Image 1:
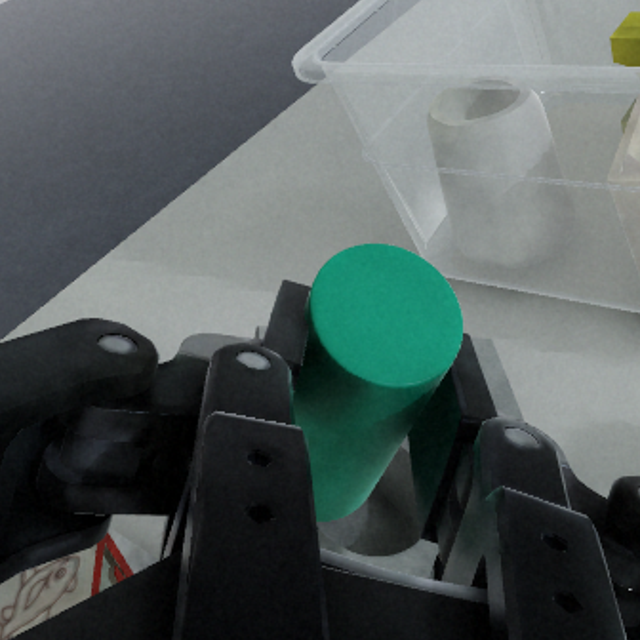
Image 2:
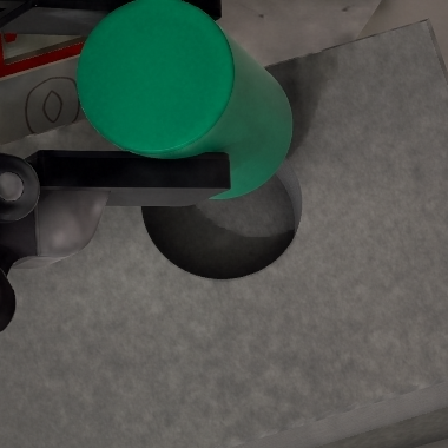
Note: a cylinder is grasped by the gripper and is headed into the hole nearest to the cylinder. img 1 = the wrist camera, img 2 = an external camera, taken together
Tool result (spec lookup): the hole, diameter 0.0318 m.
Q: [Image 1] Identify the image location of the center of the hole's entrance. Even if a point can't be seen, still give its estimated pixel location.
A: x=368, y=489
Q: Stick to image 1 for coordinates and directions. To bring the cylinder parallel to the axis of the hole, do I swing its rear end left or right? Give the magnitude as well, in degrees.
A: 6° left
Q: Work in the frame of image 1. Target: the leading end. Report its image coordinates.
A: x=318, y=454
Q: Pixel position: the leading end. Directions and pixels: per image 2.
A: x=220, y=127
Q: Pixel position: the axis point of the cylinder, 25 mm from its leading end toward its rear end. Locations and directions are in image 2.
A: x=192, y=107
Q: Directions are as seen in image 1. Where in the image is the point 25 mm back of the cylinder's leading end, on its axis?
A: x=343, y=404
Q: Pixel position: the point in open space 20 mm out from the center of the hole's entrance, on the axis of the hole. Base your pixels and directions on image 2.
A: x=227, y=179
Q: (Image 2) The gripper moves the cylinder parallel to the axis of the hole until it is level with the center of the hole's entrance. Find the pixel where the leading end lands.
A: x=218, y=136
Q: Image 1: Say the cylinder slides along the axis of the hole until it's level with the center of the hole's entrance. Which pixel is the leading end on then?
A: x=312, y=476
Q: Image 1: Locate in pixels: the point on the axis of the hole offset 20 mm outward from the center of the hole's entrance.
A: x=387, y=429
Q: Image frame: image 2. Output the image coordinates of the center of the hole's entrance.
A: x=221, y=202
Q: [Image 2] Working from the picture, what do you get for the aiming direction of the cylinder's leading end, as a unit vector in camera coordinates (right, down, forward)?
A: [0.20, 0.11, 0.97]
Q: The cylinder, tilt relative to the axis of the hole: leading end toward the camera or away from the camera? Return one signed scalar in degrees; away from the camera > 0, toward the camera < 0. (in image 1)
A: 15
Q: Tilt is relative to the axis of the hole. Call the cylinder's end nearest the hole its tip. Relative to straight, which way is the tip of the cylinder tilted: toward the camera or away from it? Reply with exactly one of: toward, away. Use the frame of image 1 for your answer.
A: away
